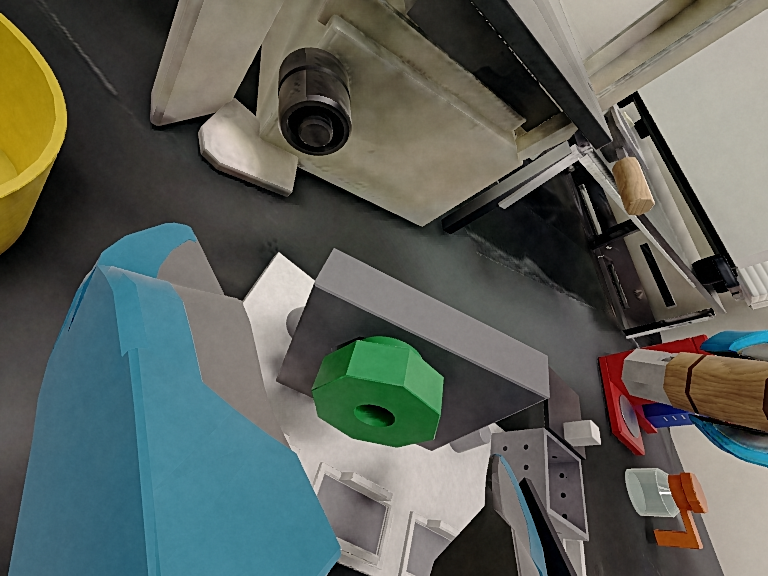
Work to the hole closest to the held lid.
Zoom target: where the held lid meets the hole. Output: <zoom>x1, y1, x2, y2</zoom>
<zoom>290, 230, 540, 480</zoom>
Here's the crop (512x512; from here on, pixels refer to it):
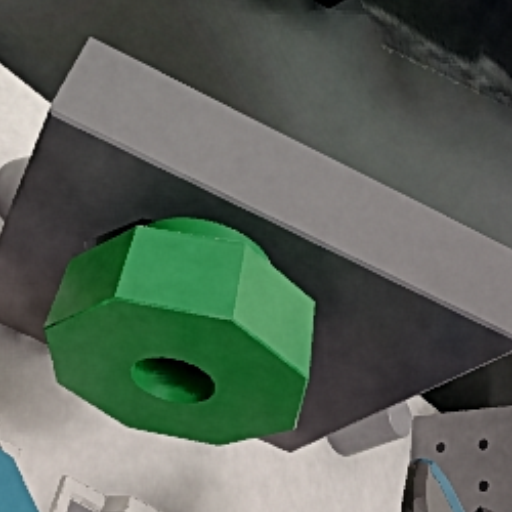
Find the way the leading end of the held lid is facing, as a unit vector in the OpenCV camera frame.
[0.19, -0.66, 0.73]
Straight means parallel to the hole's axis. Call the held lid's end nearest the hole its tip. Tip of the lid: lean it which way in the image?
Right
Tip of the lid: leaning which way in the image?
Left
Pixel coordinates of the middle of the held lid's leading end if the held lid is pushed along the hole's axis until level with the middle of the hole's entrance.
(204, 247)
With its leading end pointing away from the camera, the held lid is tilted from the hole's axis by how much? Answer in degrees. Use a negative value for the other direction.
5
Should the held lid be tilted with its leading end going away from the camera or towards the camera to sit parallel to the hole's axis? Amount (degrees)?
towards, 5 deg
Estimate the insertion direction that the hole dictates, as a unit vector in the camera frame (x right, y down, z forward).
[0.27, -0.70, 0.66]
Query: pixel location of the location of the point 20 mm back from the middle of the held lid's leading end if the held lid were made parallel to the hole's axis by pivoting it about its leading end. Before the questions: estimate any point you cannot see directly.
(167, 366)
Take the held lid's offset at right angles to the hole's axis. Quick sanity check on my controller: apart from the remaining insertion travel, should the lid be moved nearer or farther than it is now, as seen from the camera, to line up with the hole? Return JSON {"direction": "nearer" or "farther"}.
{"direction": "farther"}
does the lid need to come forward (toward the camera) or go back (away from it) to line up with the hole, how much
back, 18 mm
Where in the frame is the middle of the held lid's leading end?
(198, 266)
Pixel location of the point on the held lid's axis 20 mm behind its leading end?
(176, 364)
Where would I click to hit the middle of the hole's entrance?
(191, 292)
